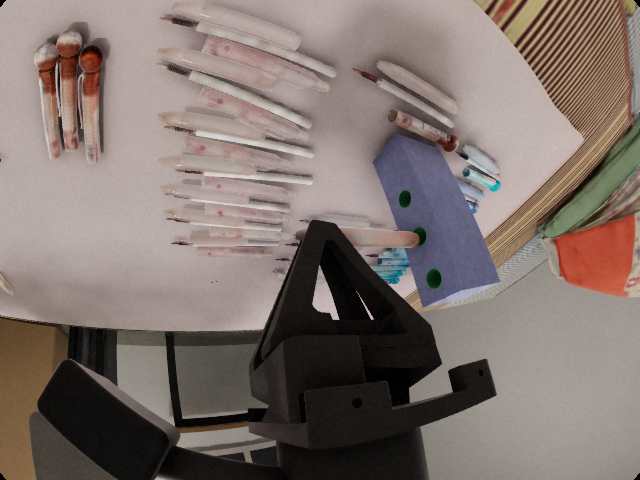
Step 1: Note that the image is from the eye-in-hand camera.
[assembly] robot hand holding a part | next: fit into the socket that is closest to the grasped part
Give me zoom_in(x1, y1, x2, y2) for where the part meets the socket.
zoom_in(350, 180, 450, 280)
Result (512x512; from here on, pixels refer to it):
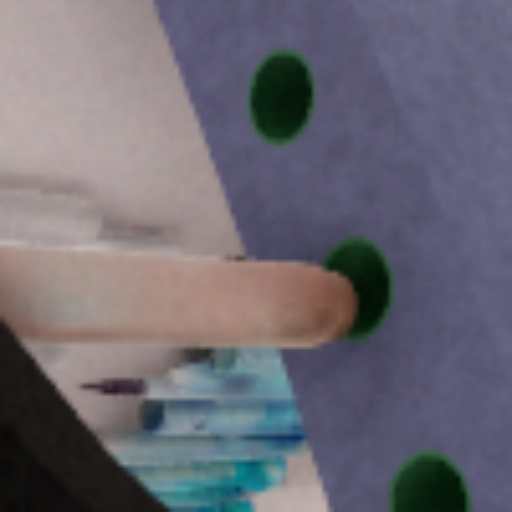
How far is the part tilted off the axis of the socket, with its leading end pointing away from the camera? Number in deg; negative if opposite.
-1
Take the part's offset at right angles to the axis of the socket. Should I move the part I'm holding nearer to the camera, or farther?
I should move it nearer.
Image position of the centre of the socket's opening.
(354, 289)
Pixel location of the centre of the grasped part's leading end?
(332, 306)
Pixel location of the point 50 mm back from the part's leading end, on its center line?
(18, 294)
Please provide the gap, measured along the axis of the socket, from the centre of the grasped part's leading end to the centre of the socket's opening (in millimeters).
3 mm
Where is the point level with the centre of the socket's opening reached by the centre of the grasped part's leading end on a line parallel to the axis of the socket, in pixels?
(345, 307)
